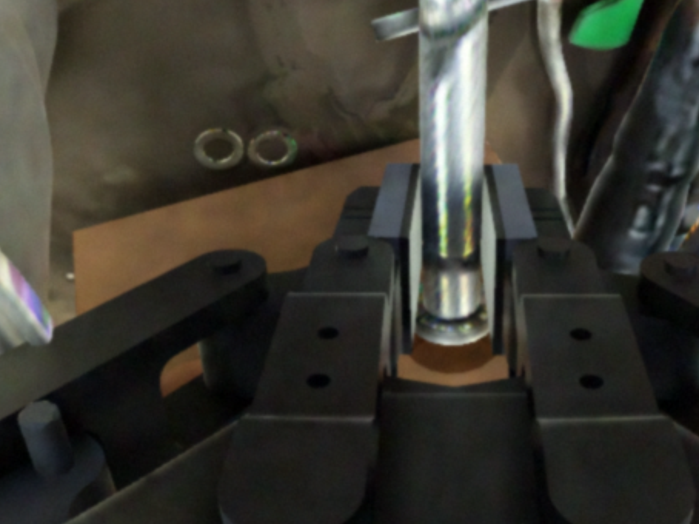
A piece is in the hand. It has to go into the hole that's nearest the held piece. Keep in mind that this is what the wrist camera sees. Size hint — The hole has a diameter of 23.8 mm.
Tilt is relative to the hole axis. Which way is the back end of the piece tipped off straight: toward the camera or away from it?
The back end is tipped away from the camera.

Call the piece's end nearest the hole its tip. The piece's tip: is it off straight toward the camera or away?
Toward, by 13°.

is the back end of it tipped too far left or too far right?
right
